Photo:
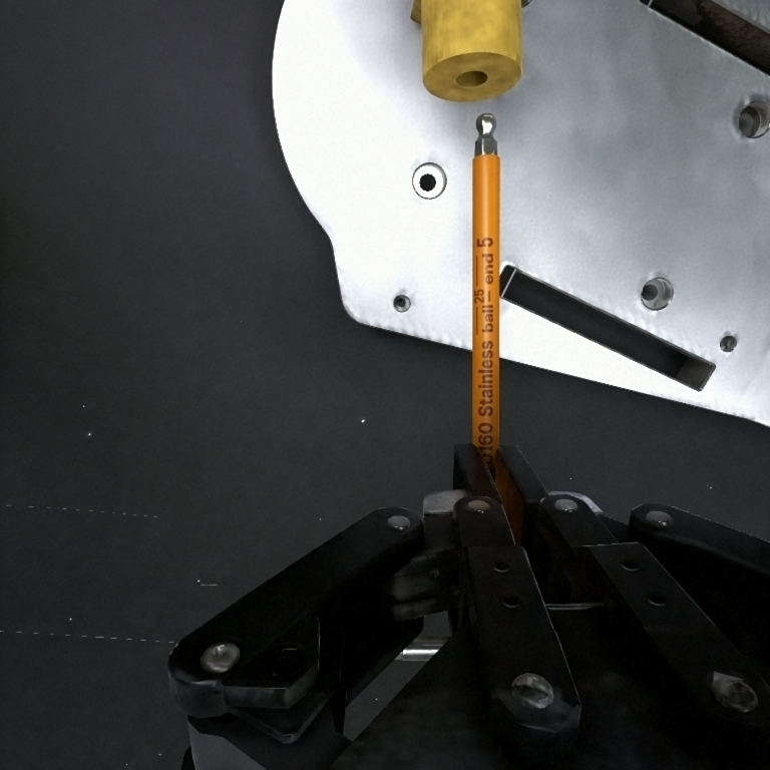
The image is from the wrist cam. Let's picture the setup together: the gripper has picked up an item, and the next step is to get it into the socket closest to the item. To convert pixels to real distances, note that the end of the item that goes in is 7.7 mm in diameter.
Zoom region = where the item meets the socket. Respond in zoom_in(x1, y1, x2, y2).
zoom_in(400, 20, 580, 200)
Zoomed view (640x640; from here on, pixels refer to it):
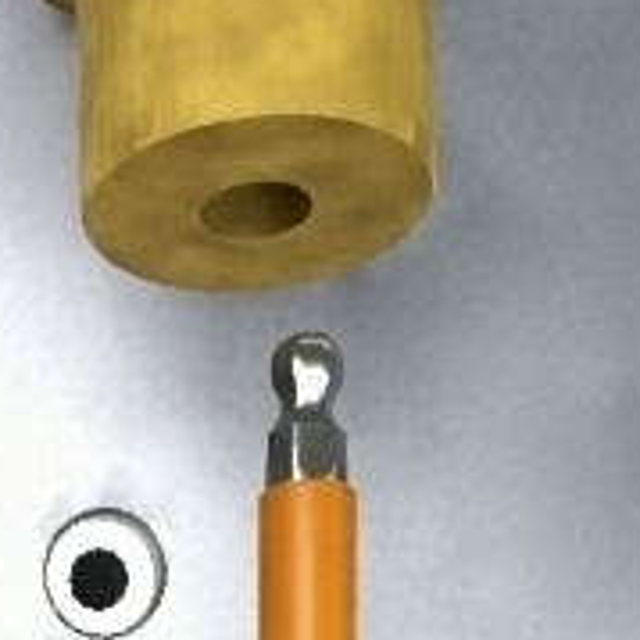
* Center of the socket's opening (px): (256, 210)
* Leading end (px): (307, 339)
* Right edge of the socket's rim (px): (312, 204)
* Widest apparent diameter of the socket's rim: 112 px
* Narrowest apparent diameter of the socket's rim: 56 px
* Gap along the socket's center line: 10.6 mm
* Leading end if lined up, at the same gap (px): (258, 344)
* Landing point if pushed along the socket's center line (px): (304, 205)
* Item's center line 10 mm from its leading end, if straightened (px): (309, 466)

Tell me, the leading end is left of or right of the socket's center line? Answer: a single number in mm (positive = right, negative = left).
3.8

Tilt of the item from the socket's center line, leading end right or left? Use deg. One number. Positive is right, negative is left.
1

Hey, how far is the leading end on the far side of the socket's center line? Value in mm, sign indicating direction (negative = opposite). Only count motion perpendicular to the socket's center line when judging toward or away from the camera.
-0.1

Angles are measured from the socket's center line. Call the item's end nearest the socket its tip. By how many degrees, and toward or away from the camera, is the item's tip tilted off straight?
4 degrees, toward the camera.
